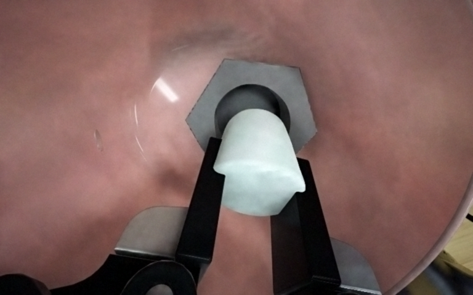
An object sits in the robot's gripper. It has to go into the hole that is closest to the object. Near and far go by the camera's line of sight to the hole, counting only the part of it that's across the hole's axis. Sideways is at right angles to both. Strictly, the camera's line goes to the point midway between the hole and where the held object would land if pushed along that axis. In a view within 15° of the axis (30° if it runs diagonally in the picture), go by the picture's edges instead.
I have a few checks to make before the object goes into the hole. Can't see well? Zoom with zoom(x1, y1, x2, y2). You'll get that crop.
zoom(190, 40, 350, 200)
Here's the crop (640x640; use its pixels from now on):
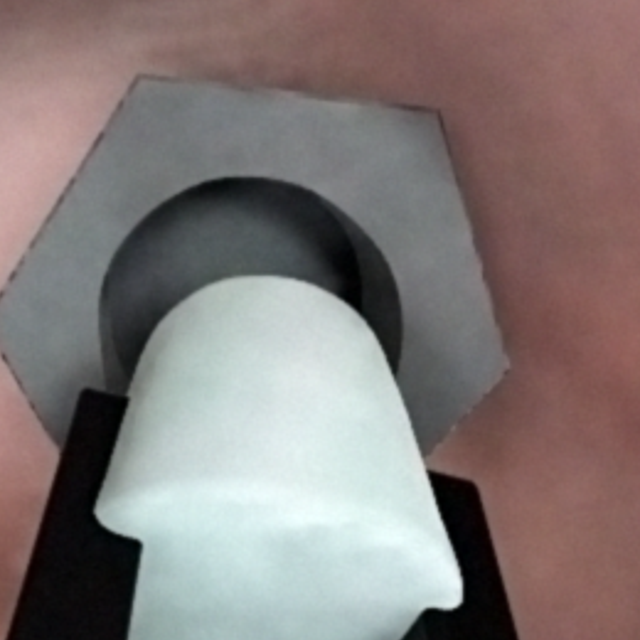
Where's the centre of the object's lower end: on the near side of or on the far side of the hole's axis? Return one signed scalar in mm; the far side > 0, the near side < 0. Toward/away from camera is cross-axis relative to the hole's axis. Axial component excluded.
+3
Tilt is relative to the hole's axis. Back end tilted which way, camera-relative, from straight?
Away from the camera.
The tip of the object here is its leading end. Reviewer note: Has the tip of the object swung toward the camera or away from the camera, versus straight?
The tip has swung 13° toward the camera.
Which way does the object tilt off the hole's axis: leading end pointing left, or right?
Right
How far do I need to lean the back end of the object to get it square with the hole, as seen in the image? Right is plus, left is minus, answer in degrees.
13°
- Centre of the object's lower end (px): x=262, y=388
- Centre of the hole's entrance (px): x=254, y=346
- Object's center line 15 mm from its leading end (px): x=261, y=489
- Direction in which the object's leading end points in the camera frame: [0.08, -0.65, 0.76]
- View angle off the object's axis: 37°
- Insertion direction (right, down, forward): [-0.04, -0.41, 0.91]
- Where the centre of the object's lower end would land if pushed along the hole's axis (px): x=256, y=371
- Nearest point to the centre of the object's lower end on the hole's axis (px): x=260, y=362
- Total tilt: 18°
